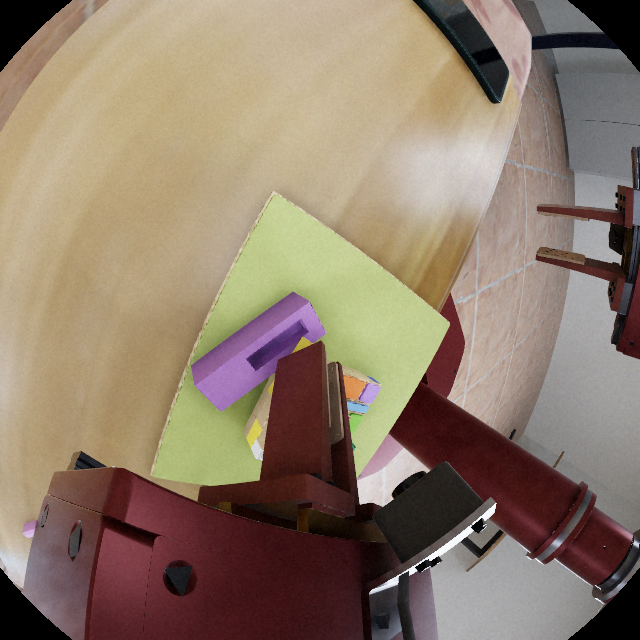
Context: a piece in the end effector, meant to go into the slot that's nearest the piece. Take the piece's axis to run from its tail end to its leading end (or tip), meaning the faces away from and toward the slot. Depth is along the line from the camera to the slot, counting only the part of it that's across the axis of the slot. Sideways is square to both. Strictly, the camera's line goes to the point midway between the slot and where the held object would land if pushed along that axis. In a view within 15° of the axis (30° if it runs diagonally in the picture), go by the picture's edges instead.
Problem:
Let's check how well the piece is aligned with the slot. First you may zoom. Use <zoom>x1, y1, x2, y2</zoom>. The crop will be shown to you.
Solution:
<zoom>200, 300, 360, 460</zoom>
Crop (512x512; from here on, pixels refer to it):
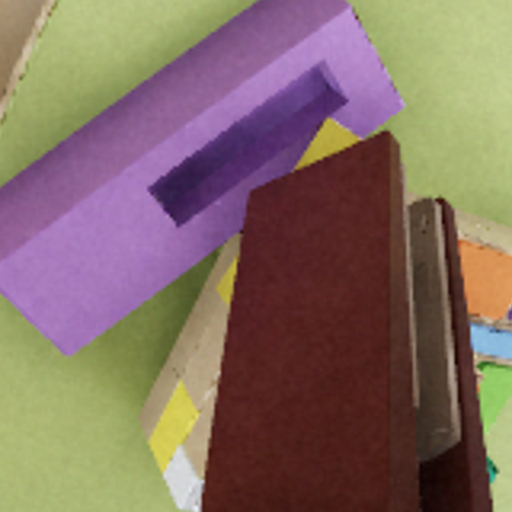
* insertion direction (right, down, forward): [-0.47, -0.31, 0.82]

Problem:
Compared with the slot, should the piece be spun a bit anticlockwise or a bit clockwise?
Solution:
clockwise

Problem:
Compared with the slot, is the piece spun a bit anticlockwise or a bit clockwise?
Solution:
anticlockwise
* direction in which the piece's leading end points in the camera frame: [-0.51, -0.28, 0.81]
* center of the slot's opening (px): (250, 144)
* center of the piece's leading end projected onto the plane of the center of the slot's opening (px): (280, 203)

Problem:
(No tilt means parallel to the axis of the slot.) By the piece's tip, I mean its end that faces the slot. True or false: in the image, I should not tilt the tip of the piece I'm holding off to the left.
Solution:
True

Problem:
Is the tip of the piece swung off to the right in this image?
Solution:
No.

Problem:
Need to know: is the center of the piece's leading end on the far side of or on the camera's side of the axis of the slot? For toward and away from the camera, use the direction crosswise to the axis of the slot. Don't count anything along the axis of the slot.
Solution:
far side
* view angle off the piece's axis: 37 degrees
